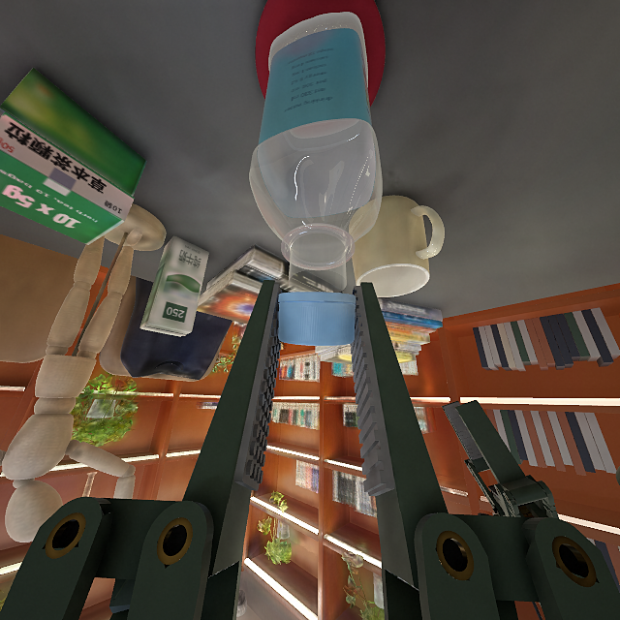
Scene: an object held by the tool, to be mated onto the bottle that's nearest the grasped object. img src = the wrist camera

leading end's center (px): (317, 295)
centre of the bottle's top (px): (317, 251)
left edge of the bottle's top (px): (281, 251)
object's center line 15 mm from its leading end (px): (316, 331)
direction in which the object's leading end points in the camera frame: [0.02, -1.00, 0.02]
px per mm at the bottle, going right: 2.2
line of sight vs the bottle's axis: 54°
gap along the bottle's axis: 23.2 mm
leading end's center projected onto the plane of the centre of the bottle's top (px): (317, 248)

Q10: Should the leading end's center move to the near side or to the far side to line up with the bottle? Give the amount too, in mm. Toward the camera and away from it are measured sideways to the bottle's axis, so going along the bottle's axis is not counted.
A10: far side, 2.1 mm

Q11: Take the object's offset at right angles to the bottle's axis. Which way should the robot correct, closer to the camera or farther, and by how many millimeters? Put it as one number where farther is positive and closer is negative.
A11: +2.1 mm

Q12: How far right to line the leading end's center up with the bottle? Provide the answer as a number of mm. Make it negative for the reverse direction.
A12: 0.0

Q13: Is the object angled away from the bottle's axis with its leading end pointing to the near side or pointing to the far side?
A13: near side

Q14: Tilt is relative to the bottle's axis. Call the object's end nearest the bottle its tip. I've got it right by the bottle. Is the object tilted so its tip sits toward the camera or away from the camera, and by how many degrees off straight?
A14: Tip toward the camera, 20°

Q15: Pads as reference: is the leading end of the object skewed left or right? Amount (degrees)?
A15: 0°
